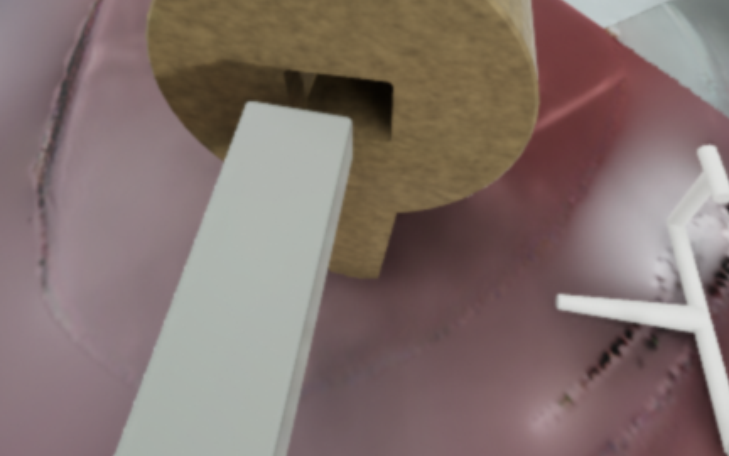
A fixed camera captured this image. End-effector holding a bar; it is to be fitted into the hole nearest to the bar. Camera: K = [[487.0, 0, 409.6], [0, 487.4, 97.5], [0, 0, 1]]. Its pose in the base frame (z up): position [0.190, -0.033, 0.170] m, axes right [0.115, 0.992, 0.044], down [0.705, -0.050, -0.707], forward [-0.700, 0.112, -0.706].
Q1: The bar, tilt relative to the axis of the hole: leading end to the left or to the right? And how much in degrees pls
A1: left, 3 deg
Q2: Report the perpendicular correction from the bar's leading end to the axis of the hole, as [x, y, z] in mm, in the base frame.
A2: [0.8, 3.4, -3.4]
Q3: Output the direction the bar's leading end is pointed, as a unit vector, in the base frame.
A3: [-0.95, 0.24, 0.22]
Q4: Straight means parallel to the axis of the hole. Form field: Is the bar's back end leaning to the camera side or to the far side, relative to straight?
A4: The back end leans 12° to the far side.
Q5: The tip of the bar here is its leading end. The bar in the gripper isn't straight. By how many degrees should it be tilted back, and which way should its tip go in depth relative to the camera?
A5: 12°, tip away from the camera
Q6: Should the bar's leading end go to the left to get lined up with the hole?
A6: no
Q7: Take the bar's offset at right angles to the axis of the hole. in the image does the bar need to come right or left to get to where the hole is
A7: right
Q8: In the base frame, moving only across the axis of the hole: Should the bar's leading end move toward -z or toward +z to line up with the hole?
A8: -z
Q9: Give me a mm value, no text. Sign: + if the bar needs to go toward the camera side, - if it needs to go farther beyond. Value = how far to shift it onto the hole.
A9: -2.2
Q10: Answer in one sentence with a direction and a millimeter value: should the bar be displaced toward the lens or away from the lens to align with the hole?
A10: It should be displaced 2.2 mm away from the lens.
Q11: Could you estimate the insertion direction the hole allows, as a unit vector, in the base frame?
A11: [-0.97, 0.24, 0.00]
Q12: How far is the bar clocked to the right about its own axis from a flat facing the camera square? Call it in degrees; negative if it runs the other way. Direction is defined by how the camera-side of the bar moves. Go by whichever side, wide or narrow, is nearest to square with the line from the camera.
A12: -12
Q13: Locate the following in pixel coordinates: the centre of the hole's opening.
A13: [340, 107]
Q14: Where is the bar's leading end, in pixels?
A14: [303, 127]
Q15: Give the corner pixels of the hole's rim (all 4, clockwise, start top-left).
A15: [282, 69], [393, 82], [391, 142], [294, 130]
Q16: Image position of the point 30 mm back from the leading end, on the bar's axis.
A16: [238, 353]
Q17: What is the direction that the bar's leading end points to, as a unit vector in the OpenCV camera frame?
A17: [0.14, -0.84, 0.53]
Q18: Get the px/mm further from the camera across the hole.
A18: 4.1
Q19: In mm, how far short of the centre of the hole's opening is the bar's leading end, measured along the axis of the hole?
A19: 8.0 mm
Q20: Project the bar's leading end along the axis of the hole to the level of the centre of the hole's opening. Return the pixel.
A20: [317, 90]
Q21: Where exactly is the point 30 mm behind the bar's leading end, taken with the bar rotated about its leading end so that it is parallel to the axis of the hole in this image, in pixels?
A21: [223, 339]
